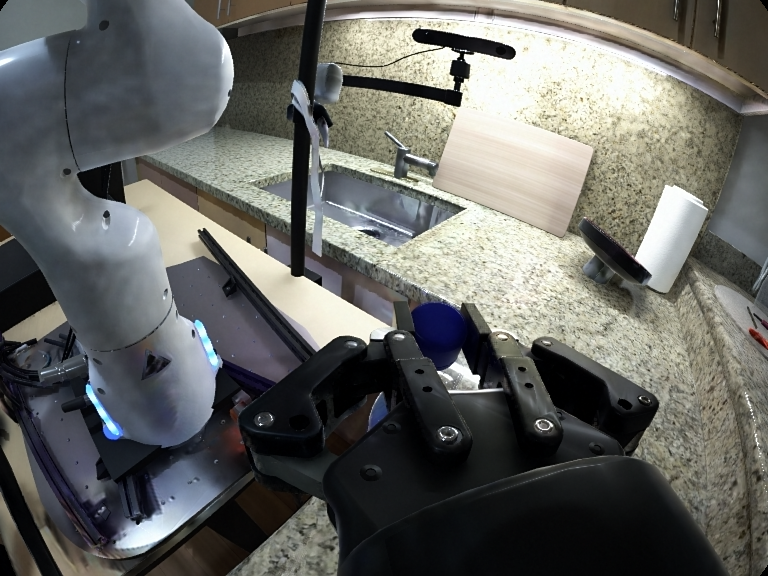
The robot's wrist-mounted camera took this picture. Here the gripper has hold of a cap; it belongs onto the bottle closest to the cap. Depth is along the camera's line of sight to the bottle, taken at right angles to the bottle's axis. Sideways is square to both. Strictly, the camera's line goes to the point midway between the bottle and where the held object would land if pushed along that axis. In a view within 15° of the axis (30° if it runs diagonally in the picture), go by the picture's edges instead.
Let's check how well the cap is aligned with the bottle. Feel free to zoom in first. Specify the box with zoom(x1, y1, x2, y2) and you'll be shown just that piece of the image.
zoom(350, 280, 470, 400)
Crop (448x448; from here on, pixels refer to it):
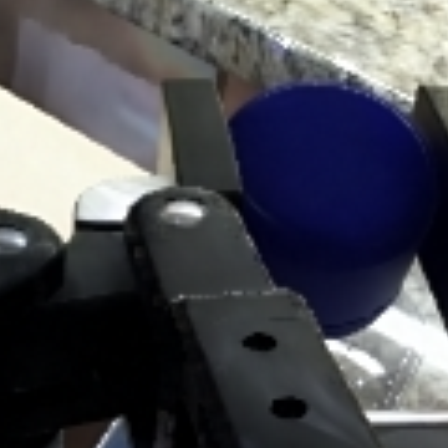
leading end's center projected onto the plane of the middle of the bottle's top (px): (284, 313)
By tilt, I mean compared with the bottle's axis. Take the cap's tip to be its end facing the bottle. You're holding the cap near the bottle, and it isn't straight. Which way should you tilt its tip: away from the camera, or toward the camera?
toward
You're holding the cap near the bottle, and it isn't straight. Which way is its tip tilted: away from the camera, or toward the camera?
away
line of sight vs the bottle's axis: 44°
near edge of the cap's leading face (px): (272, 336)
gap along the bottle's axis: 13.6 mm
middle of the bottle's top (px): (348, 323)
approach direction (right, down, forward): [-0.13, 0.81, 0.58]
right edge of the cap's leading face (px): (403, 284)
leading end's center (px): (304, 251)
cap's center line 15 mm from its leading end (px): (322, 190)
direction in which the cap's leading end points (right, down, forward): [-0.04, 0.69, 0.73]
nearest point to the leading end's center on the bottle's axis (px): (371, 261)
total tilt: 12°
